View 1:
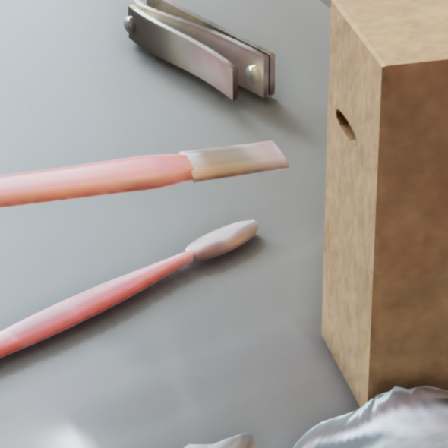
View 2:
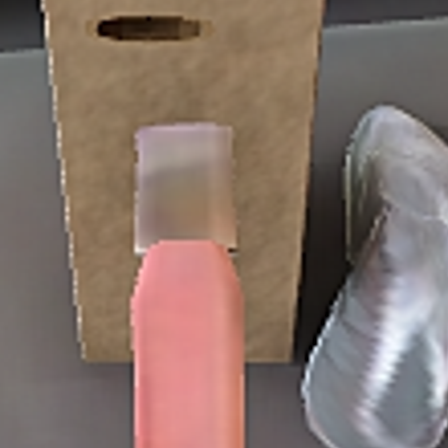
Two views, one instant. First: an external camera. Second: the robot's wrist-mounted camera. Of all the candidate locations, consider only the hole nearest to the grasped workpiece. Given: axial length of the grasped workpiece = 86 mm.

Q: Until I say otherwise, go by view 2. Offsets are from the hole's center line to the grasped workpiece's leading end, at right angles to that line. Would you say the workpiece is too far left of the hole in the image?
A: No
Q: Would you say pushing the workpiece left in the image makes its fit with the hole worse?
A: No
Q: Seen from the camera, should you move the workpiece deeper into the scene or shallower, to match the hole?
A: Shallower
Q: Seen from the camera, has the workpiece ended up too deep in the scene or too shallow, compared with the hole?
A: Too deep
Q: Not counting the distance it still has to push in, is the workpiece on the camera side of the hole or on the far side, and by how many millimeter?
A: On the far side, 1.6 mm.
